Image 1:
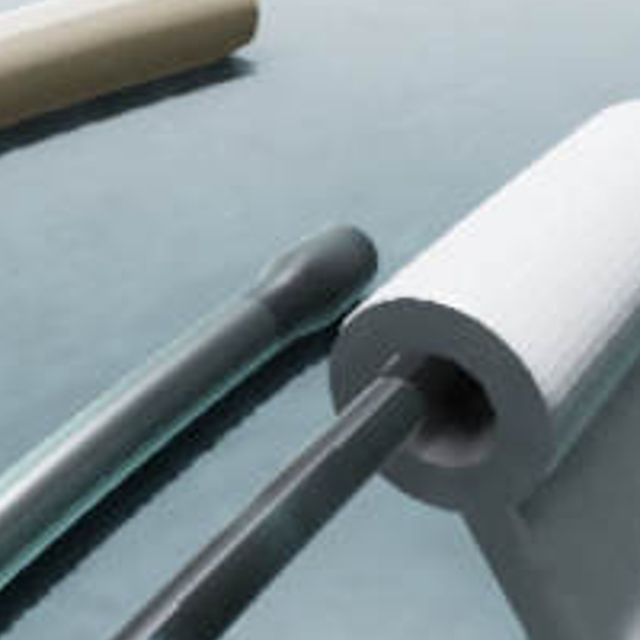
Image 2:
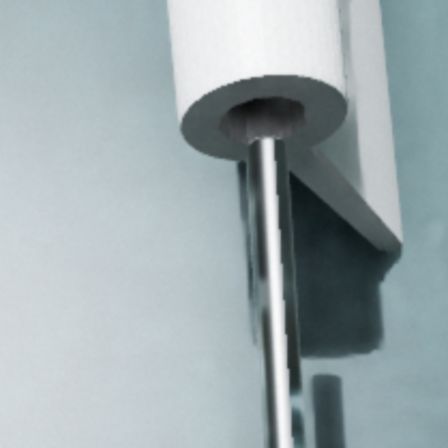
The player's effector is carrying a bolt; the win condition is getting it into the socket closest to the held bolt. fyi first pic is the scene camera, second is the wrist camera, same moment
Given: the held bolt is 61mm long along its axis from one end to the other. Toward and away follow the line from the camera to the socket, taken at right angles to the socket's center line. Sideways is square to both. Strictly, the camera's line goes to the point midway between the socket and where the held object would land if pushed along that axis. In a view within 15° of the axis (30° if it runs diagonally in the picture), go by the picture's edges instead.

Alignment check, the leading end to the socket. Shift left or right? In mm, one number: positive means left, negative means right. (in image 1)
-2.1

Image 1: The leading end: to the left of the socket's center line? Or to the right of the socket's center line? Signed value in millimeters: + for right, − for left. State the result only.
-2.1
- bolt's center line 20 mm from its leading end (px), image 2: (277, 334)
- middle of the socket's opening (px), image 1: (435, 410)
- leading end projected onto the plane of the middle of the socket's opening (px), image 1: (430, 371)
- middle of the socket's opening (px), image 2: (263, 121)
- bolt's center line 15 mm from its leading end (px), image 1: (271, 530)
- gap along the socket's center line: 4.0 mm

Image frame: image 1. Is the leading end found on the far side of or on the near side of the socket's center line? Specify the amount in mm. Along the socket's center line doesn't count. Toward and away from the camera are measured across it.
2.4 mm to the near side

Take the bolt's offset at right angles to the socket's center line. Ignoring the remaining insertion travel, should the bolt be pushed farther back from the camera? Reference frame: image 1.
Yes.
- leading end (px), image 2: (265, 143)
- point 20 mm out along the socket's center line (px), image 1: (279, 584)
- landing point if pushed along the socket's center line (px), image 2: (262, 105)
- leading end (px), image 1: (402, 400)
